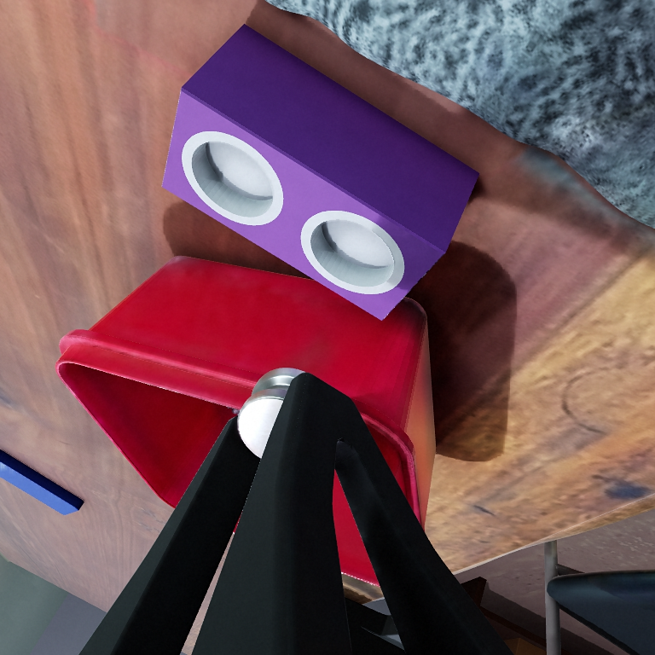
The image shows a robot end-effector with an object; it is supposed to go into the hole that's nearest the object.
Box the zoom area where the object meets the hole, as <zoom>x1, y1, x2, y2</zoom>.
<zoom>150, 120, 470, 440</zoom>
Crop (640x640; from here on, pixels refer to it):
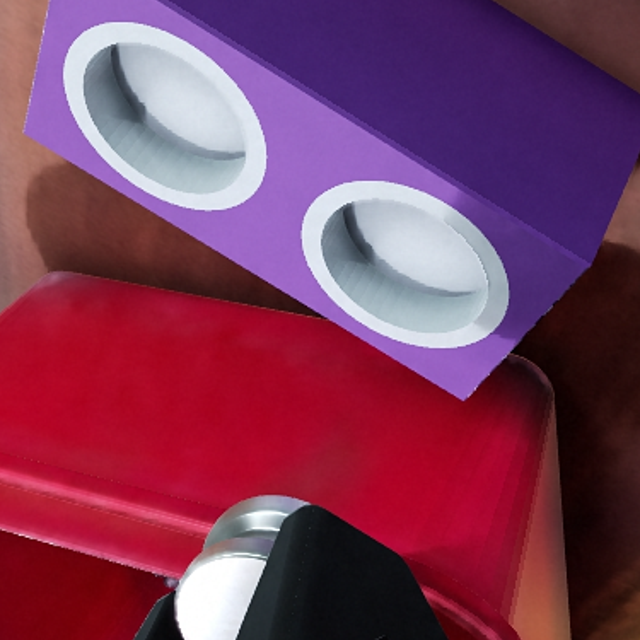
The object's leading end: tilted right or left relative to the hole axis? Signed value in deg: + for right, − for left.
-1
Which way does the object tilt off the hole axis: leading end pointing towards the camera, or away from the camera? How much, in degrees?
25° away
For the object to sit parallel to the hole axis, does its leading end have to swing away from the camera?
no
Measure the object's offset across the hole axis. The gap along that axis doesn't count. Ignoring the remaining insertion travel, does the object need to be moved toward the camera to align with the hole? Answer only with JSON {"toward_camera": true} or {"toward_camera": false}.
{"toward_camera": true}
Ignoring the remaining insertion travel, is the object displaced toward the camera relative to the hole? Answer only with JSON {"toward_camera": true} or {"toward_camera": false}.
{"toward_camera": false}
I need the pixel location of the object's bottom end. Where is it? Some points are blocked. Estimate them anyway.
(286, 563)
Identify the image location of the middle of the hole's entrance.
(402, 269)
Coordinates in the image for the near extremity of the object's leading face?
(318, 504)
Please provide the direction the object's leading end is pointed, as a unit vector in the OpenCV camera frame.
[0.23, -0.46, 0.86]
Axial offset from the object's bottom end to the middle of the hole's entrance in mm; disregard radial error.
37.2 mm
